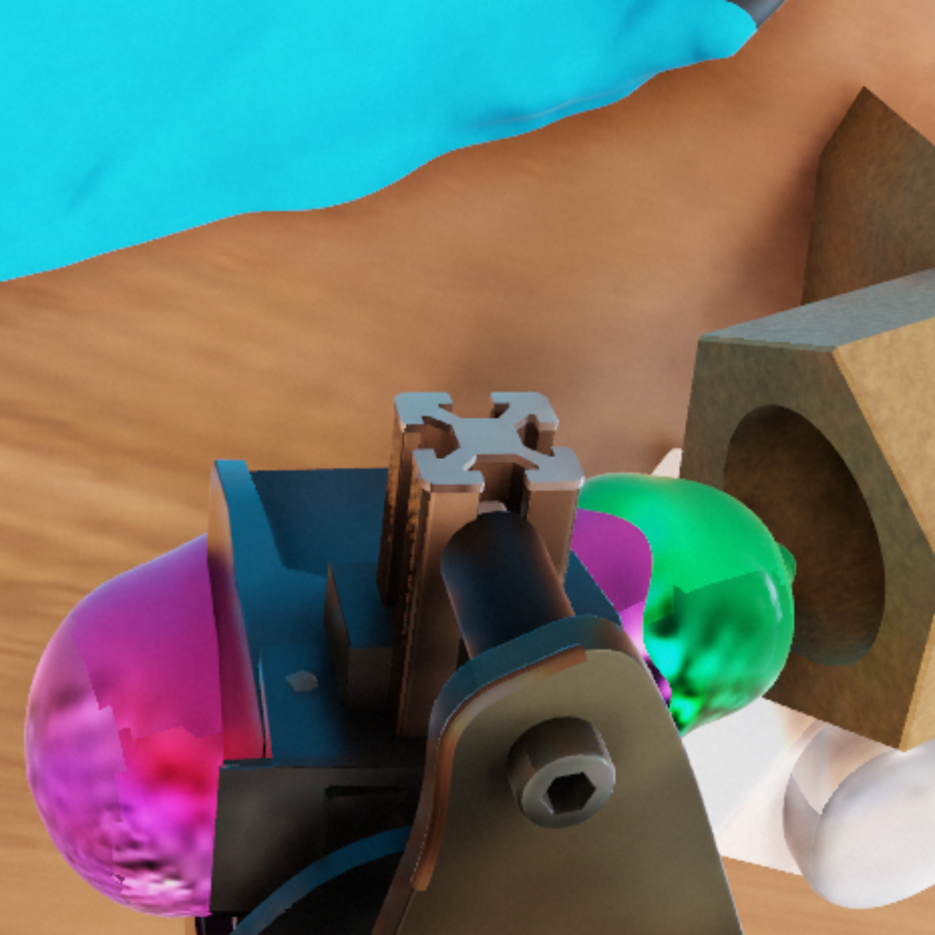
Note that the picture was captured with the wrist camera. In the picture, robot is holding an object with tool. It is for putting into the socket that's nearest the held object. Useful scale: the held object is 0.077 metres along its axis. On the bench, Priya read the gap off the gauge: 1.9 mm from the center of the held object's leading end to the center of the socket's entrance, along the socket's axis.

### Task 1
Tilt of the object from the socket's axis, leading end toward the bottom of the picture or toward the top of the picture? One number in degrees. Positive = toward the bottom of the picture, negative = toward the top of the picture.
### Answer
4
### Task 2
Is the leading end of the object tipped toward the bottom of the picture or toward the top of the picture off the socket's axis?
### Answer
Down
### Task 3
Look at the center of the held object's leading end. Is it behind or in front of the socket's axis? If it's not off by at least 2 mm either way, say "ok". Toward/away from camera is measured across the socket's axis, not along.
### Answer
ok
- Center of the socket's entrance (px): (794, 537)
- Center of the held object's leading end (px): (789, 563)
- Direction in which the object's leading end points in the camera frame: [0.84, -0.17, 0.51]
